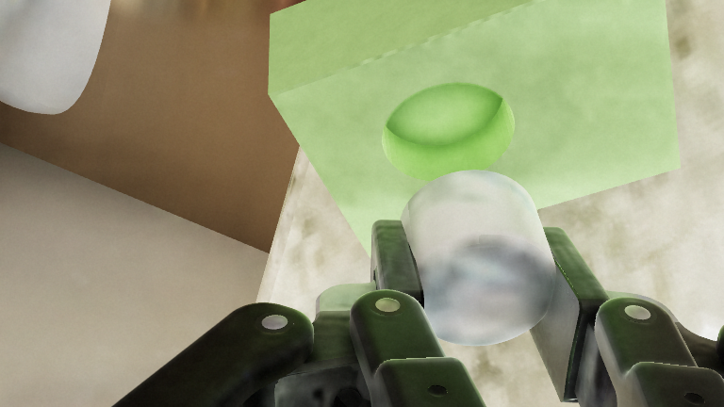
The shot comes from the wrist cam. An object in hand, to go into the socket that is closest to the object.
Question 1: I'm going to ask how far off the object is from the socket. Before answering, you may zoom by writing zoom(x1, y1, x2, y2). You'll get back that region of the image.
zoom(200, 7, 600, 407)
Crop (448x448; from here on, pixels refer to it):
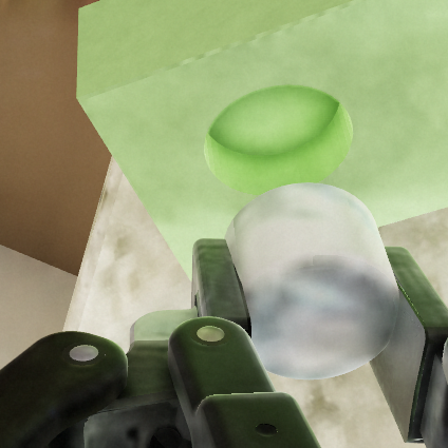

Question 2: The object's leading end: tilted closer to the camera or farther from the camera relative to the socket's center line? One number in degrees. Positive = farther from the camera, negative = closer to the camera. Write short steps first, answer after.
If it were straight, the object would be seen about 51° from end-on
It's seen about 39° from end-on
Its rear end leans 51 - 39 = 12° closer to the camera, so its leading end points farther from the camera
Answer: 12

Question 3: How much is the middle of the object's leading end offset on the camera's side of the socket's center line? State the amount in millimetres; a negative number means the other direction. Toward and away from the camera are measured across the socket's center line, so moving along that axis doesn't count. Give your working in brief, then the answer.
Leading end at [300, 247], socket at [278, 143]
Gap along the axis ≈ 28.1 mm
Pushed straight in, it lands at [279, 150]
Its miss has a component of 6.9 px farther from the camera
Scale that way ≈ 3.3 px/mm
Offset = 6.9 / 3.3 = 2.1 mm
Answer: -2.1

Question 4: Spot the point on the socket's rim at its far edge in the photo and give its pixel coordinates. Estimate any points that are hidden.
[289, 193]

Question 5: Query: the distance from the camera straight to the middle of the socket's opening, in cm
18.7 cm

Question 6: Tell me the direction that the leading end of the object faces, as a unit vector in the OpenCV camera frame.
[-0.02, -0.59, 0.81]

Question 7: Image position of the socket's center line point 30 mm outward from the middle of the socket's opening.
[300, 247]
